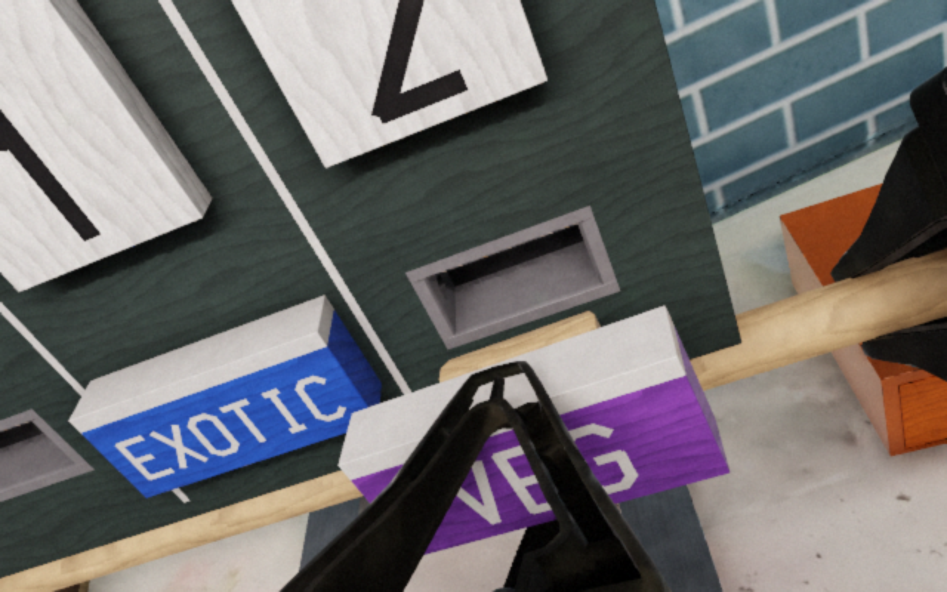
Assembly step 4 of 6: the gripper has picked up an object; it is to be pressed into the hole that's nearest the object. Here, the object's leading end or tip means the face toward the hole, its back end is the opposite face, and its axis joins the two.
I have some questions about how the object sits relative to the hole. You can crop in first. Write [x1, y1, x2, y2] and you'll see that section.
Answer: [270, 142, 720, 592]
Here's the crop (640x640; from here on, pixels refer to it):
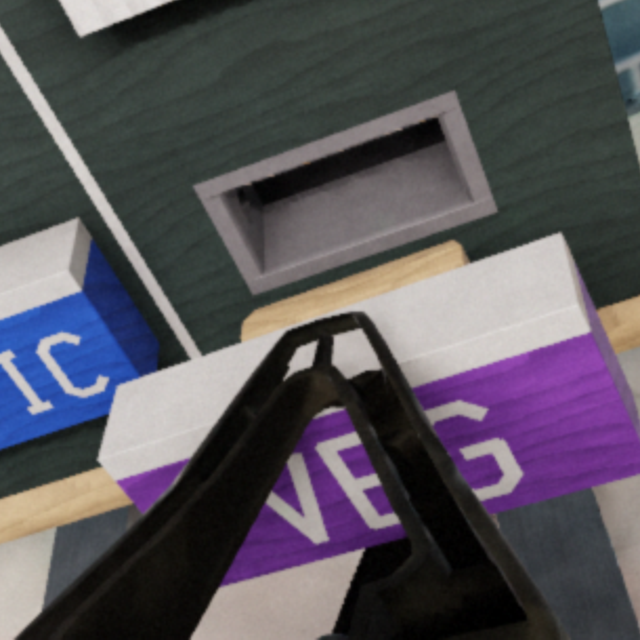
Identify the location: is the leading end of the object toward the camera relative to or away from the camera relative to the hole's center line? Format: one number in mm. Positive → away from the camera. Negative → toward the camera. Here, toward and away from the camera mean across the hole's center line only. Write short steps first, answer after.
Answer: Leading end at [370, 306], hole at [347, 199]
Gap along the axis ≈ 21.7 mm
Pushed straight in, it lands at [358, 232]
Its miss has a component of 35.2 px away from the camera
Scale that way ≈ 4.36 px/mm
Offset = 35.2 / 4.36 = 8.1 mm
Answer: 8.1
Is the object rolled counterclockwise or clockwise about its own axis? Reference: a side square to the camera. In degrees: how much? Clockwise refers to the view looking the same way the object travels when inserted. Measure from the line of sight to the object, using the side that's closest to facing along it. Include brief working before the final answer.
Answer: Across its leading end, its midline runs from [272, 340] to [474, 271]
Square to the camera, that would run from [260, 306] to [481, 307]
So it's rolled about 24° counterclockwise
Answer: 24° counterclockwise
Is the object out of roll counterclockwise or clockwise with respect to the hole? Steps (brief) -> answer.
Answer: Across its leading end, its midline runs from [272, 340] to [474, 271]
Matched to the hole, that would run from [268, 334] to [477, 278]
So it's rolled about 5° counterclockwise
Answer: counterclockwise
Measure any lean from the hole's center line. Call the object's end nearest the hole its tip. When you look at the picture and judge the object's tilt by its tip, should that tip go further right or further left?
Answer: The tip should go further left.
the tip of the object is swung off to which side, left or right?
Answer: right
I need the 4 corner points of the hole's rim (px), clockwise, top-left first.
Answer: [221, 194], [438, 116], [471, 203], [263, 274]
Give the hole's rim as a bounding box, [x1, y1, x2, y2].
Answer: [221, 116, 471, 274]
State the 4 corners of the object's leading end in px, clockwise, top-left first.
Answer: [250, 308], [456, 235], [491, 305], [292, 371]
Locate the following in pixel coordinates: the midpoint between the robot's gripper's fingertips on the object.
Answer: [373, 417]
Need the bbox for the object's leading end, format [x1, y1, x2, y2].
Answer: [250, 235, 491, 371]
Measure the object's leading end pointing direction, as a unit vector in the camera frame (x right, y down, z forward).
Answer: [0.06, -0.58, 0.81]
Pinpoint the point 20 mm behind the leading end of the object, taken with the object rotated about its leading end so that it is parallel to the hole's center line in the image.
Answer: [382, 388]
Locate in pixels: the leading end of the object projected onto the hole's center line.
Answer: [357, 271]
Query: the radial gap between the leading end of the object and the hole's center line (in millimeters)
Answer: 8.2
